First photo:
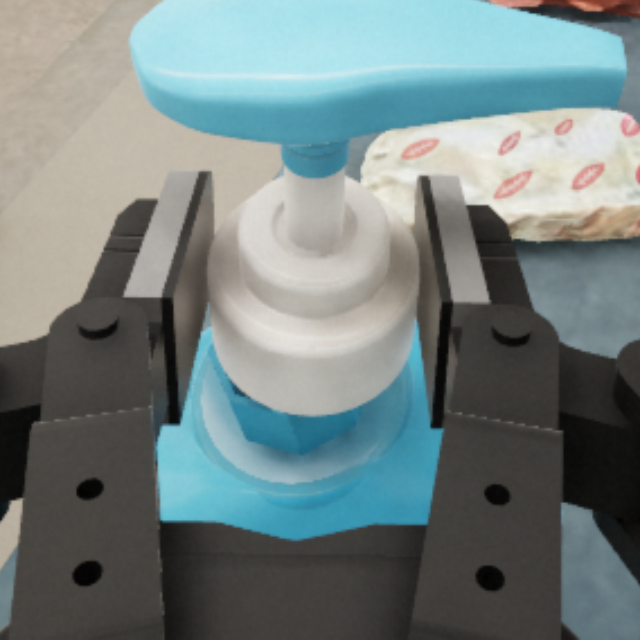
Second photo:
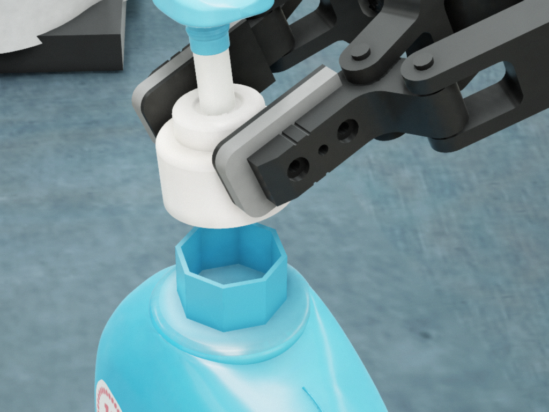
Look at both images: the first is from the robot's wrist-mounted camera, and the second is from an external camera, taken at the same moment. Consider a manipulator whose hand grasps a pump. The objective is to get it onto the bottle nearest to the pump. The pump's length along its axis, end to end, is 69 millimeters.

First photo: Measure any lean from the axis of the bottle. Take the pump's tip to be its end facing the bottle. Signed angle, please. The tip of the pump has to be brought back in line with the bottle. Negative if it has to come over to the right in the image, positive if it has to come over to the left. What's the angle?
-9°

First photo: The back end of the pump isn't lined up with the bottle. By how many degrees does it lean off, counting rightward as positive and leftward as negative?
+9°

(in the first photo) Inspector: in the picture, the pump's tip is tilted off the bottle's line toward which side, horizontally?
Left

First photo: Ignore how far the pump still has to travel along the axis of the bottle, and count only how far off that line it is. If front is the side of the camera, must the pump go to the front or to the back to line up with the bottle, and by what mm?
To the back, 6.5 mm.

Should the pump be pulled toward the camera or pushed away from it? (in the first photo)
pushed

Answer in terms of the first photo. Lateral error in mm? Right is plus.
5.9 mm
